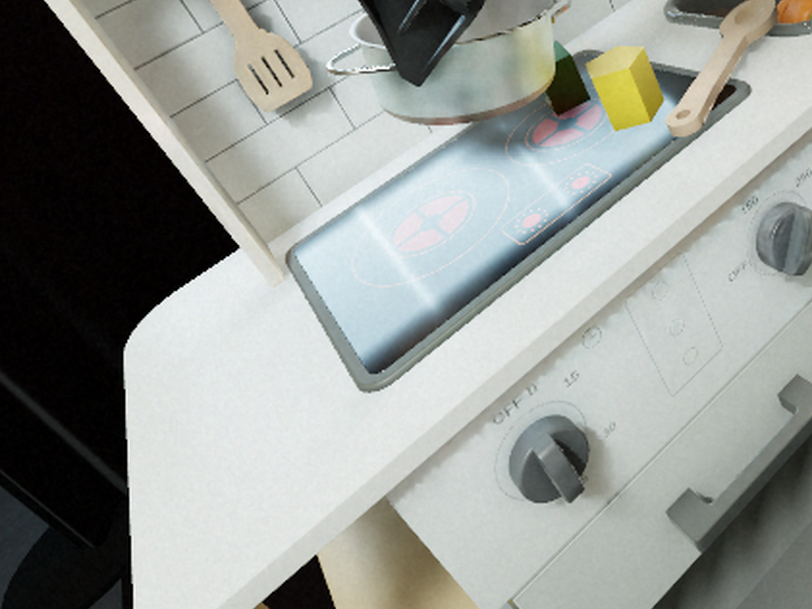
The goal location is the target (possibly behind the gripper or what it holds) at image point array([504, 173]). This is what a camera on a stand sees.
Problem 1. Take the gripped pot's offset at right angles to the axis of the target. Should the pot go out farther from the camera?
No
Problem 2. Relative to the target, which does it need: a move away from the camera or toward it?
toward
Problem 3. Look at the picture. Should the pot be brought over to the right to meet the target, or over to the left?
left
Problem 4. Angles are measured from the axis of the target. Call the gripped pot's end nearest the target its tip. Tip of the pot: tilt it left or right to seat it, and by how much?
Right by 15°
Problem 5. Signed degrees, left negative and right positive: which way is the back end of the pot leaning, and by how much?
+15°
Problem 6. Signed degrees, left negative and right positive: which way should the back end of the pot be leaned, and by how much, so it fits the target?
-15°
